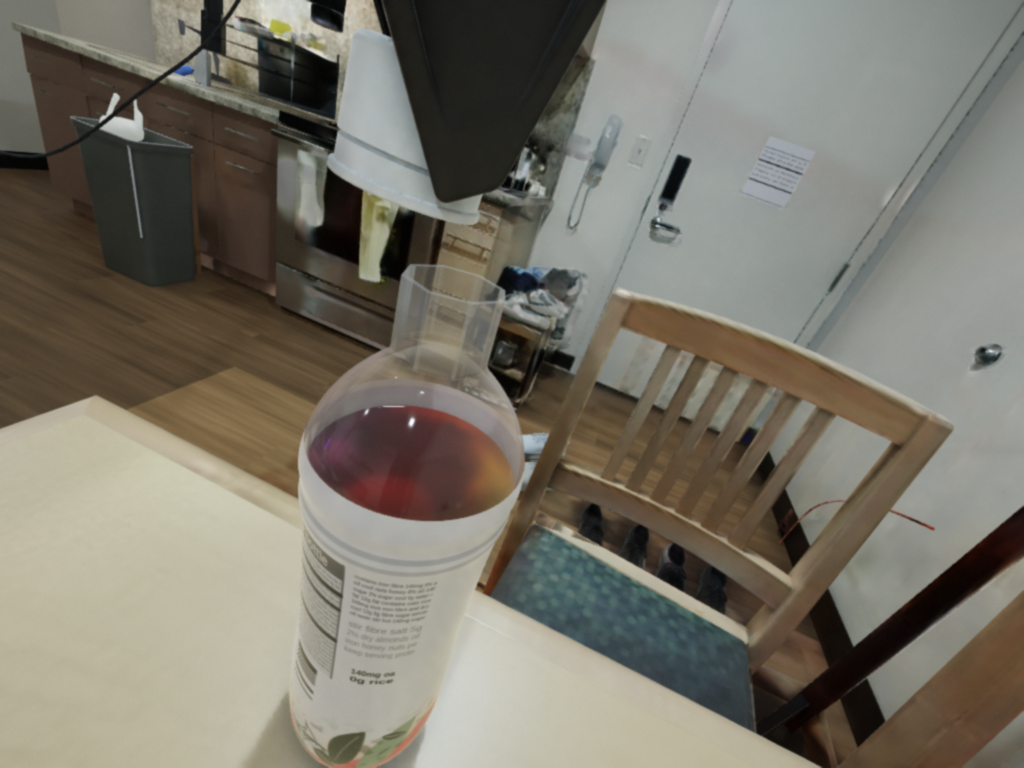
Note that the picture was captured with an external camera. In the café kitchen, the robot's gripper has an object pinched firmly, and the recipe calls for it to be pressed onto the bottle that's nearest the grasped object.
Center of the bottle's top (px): (457, 282)
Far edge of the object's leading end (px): (413, 185)
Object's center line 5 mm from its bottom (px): (413, 170)
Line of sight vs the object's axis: 81 degrees
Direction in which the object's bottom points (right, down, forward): [-0.37, 0.81, 0.44]
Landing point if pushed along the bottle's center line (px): (395, 266)
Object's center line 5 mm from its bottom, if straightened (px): (410, 169)
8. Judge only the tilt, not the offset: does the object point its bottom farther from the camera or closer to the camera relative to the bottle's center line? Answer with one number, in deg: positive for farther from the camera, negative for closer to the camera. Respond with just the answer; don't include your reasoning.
0
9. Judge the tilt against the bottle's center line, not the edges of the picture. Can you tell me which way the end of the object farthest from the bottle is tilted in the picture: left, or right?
Right
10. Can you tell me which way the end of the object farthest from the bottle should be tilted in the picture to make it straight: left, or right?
Left
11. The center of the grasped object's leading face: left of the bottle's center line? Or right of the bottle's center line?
Left
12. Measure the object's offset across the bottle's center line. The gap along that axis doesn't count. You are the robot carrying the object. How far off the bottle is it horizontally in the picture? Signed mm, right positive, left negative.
-14.5 mm
